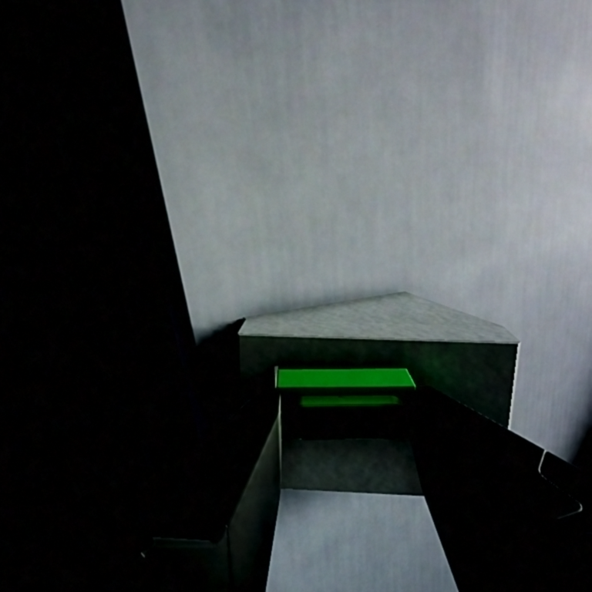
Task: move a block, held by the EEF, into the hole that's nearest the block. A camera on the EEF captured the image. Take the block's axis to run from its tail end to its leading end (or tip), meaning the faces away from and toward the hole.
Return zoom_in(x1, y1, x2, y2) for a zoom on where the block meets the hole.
zoom_in(200, 210, 460, 470)
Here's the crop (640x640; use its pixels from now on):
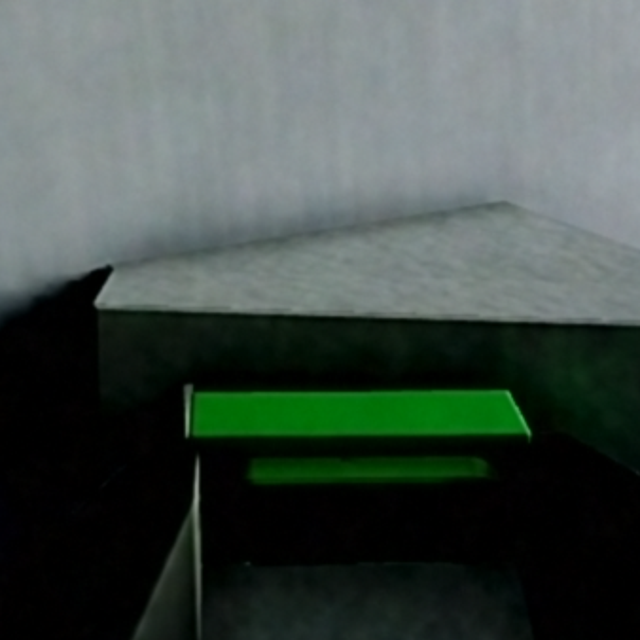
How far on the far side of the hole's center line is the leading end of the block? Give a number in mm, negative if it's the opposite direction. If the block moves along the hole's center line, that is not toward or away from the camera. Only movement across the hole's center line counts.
-5.4
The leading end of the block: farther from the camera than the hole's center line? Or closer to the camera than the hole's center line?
closer
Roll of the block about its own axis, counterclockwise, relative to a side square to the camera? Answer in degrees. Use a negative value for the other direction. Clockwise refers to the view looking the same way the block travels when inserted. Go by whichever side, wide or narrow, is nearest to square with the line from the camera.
-10.9
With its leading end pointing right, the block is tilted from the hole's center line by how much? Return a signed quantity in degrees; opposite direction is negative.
-4.4
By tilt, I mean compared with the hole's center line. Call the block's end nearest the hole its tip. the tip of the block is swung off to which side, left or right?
left
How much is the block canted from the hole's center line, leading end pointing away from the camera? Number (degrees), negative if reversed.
-6.1
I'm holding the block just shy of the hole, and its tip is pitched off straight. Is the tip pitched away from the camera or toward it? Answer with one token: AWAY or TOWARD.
TOWARD
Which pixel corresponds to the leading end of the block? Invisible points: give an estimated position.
(350, 451)
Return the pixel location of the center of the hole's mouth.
(353, 473)
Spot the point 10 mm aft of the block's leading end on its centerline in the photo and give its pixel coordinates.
(362, 511)
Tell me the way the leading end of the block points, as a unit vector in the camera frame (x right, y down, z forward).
[-0.01, -0.33, 0.94]
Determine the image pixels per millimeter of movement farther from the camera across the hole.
9.4
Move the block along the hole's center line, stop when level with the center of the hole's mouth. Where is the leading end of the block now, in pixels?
(349, 422)
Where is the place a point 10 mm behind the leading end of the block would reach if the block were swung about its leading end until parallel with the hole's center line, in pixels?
(352, 500)
